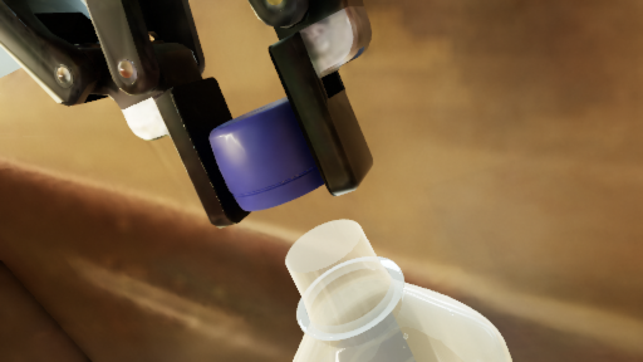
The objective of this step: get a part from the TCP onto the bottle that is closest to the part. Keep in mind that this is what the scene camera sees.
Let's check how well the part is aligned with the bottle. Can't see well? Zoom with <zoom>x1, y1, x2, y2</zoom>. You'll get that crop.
<zoom>170, 60, 440, 330</zoom>
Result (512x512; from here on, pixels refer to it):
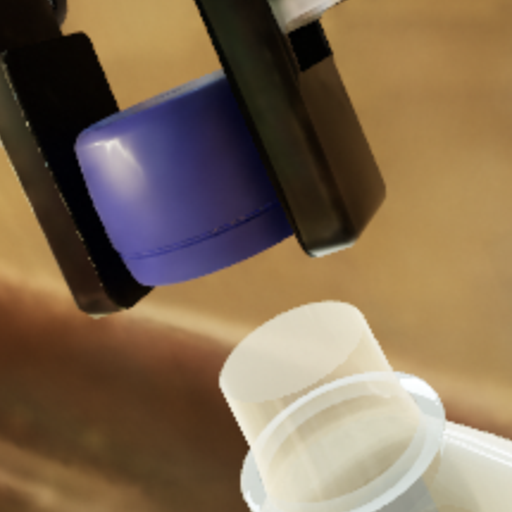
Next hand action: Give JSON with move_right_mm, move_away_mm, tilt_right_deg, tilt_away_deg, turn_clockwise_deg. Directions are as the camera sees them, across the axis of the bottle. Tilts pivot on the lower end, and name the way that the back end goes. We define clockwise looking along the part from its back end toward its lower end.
{"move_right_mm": 0.1, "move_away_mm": -1.7, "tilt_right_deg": -4, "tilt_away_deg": -9, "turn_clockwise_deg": 0}
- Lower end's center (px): [232, 239]
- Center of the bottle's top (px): [290, 348]
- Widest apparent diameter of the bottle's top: 159 px
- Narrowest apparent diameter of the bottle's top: 76 px
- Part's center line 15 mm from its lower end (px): [189, 141]
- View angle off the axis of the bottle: 61°
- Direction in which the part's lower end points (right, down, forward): [0.38, 0.90, 0.22]
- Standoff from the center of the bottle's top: 19 mm
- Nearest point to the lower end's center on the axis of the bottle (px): [235, 243]
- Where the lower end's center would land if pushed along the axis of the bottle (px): [287, 344]
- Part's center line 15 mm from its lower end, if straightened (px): [184, 147]
